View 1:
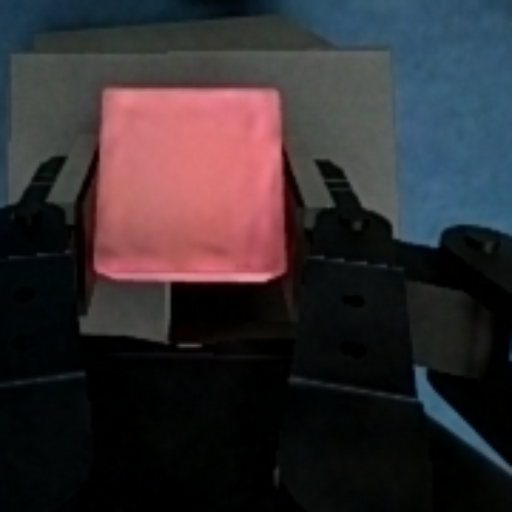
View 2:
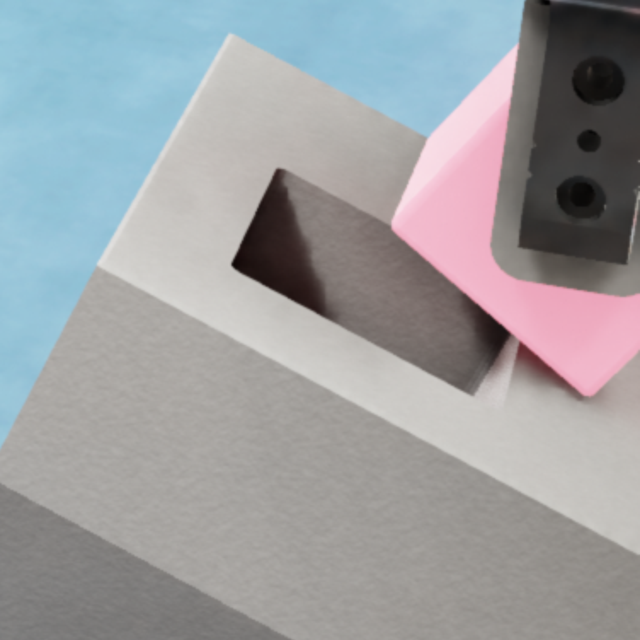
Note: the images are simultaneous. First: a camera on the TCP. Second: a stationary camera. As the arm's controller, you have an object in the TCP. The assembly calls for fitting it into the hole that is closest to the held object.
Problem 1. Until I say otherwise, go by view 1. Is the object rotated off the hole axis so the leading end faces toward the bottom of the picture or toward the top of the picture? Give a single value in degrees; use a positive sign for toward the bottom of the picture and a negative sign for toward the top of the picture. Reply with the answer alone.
13
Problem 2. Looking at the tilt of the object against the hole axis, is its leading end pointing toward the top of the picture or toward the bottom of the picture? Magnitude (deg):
13° down
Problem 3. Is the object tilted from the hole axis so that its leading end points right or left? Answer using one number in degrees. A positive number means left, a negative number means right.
1
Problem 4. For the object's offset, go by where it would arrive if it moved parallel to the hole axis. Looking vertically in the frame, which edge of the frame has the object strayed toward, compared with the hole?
The top edge
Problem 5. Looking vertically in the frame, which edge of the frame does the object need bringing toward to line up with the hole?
The bottom edge
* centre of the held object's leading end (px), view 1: [190, 202]
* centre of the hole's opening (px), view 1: [246, 258]
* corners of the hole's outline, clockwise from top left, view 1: [164, 176], [325, 175], [331, 343], [166, 343]
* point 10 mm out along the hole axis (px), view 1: [249, 265]
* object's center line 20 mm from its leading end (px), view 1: [190, 189]
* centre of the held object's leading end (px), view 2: [503, 267]
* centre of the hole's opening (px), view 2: [385, 284]
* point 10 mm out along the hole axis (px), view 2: [419, 223]
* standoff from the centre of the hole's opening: 4.8 mm
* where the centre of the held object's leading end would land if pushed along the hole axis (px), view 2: [487, 295]
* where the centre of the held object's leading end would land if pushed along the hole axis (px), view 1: [190, 200]
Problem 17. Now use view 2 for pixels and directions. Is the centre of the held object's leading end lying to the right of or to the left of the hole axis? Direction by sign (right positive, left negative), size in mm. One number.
12.8
